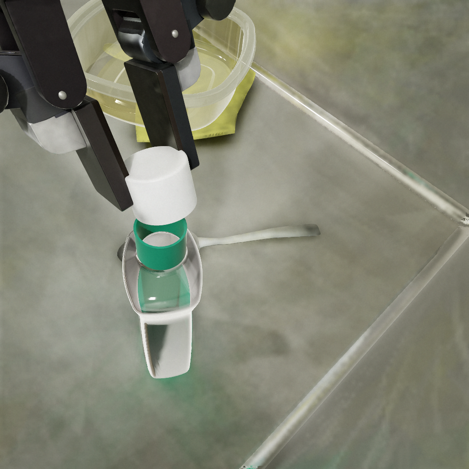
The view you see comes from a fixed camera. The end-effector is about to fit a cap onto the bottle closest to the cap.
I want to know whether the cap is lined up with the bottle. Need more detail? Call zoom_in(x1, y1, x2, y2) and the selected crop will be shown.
zoom_in(90, 140, 220, 270)
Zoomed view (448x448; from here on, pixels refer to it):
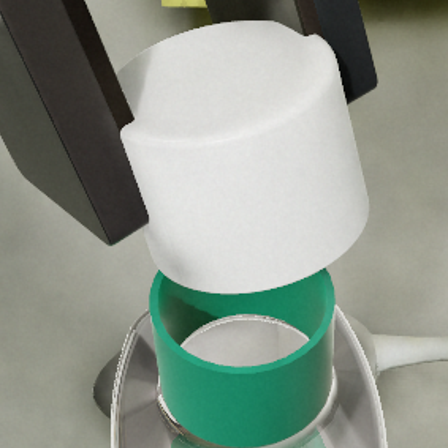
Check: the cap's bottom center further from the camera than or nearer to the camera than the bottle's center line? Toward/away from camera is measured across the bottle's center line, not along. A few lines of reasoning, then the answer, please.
Bottom at [260, 224], bottle at [243, 297]
Gap along the axis ≈ 9.5 mm
Pushed straight on, it lands at [262, 278]
Its miss has a component of 18.3 px further from the camera
Scale that way ≈ 7.13 px/mm
Offset = 18.3 / 7.13 = 2.6 mm
Answer: further
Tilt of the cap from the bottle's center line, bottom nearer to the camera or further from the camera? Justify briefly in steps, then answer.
Bottom at [260, 224]
10 mm back along its center line: [237, 145]
If it were straight, that would be at [258, 159]
The difference has a component of 18.2 px further from the camera
At about 7.3 px/mm, that's 18.2 / 7.3 = 2.5 mm
Its top leans asin(2.5 / 10) = 14° that way, so its bottom points nearer to the camera
Answer: nearer
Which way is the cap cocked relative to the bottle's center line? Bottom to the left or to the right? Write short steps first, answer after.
Bottom at [260, 224]
10 mm back along its center line: [237, 145]
If it were straight, that would be at [258, 159]
The difference has a component of 20.3 px to the left
At about 10.15 px/mm, that's 20.3 / 10.15 = 2.0 mm
Its top leans asin(2.0 / 10) = 12° that way, so its bottom points to the right
Answer: right
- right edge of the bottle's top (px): [335, 294]
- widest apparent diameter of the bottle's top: 187 px
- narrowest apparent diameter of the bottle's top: 145 px
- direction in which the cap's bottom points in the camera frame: [0.11, 0.75, 0.65]
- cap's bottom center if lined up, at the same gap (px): [240, 243]
